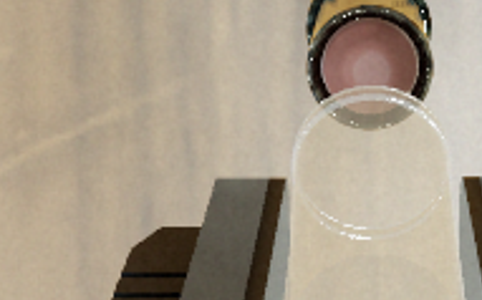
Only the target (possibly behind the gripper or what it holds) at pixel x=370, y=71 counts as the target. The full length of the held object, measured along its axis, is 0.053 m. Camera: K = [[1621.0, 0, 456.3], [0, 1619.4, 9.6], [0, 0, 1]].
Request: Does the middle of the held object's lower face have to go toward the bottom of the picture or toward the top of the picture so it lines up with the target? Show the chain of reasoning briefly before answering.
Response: Leading end at (371, 158), target at (370, 71)
Gap along the axis ≈ 3.0 mm
Pushed straight on, it lands at (371, 153)
Its miss has a component of 81.2 px toward the bottom of the picture
Scale that way ≈ 8.47 px/mm
Offset = 81.2 / 8.47 = 9.6 mm
Answer: Up
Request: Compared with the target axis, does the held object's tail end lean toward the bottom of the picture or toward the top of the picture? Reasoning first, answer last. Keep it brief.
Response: Leading end at (371, 158)
30 mm back along its center line: (374, 281)
If it were straight, that would be at (373, 219)
The difference has a component of 63.6 px toward the bottom of the picture
At about 10.07 px/mm, that's 63.6 / 10.07 = 6.3 mm
Its tail end leans asin(6.3 / 30) = 12° that way, so its leading end points toward the top of the picture
Answer: Down
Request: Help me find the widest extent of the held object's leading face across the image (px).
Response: 157
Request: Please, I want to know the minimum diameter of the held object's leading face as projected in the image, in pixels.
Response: 143
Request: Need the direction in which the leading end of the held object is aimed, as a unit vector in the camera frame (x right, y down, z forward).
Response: [-0.06, -0.31, 0.95]
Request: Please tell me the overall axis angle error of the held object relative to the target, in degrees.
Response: 12
